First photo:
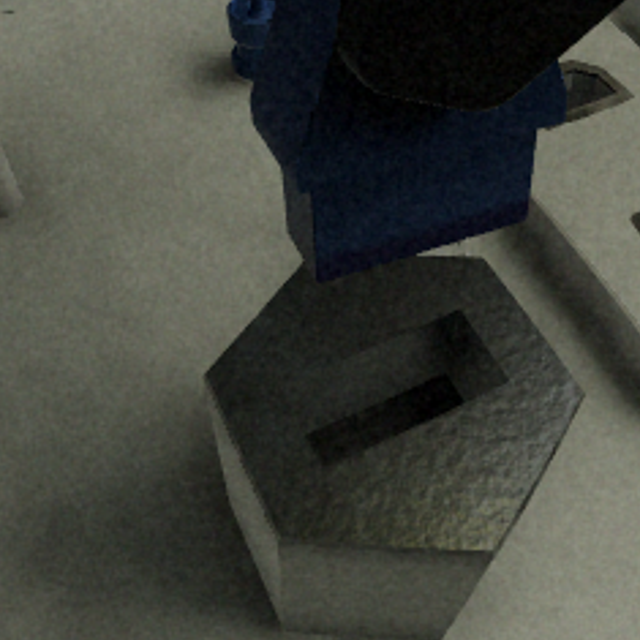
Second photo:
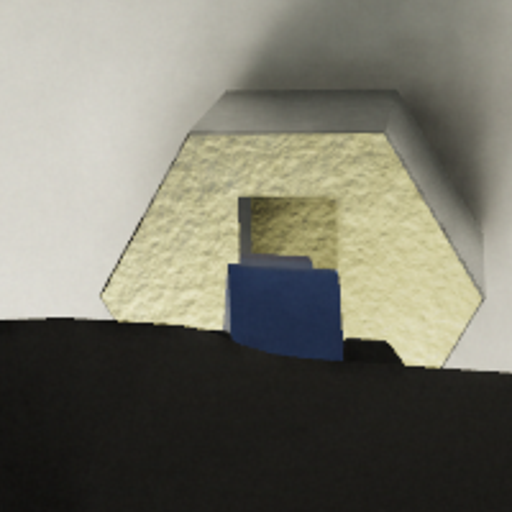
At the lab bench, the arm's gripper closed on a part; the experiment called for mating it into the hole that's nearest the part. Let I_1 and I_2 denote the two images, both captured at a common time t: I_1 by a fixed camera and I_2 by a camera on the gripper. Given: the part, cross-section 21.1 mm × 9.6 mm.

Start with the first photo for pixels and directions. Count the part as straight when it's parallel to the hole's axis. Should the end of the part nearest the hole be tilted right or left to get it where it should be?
left
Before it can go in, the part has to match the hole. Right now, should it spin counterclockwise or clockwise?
counterclockwise
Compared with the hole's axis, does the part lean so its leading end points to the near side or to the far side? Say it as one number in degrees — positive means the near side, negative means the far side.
8
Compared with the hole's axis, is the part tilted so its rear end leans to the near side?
no
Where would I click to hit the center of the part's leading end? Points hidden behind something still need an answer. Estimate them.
x=409, y=225
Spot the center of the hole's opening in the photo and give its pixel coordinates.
x=396, y=384
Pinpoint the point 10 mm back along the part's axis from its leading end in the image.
x=410, y=115
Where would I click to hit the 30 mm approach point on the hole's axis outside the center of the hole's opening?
x=421, y=166
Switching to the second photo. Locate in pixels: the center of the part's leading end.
x=267, y=349
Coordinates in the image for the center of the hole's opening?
x=288, y=297
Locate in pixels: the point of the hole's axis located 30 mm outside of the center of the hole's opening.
x=260, y=373
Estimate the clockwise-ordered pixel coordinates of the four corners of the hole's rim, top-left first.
x=237, y=196, x=336, y=195, x=338, y=398, x=242, y=397
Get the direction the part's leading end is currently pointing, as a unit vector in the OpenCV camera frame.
[0.02, -0.25, 0.97]
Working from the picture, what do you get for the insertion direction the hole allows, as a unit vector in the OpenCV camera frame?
[0.16, -0.21, 0.96]
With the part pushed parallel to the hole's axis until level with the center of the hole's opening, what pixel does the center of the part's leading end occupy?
x=289, y=292
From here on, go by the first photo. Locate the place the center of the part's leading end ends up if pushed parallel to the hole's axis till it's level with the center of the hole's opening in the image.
x=390, y=385
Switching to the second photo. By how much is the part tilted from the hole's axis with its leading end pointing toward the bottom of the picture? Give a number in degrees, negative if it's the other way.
-2
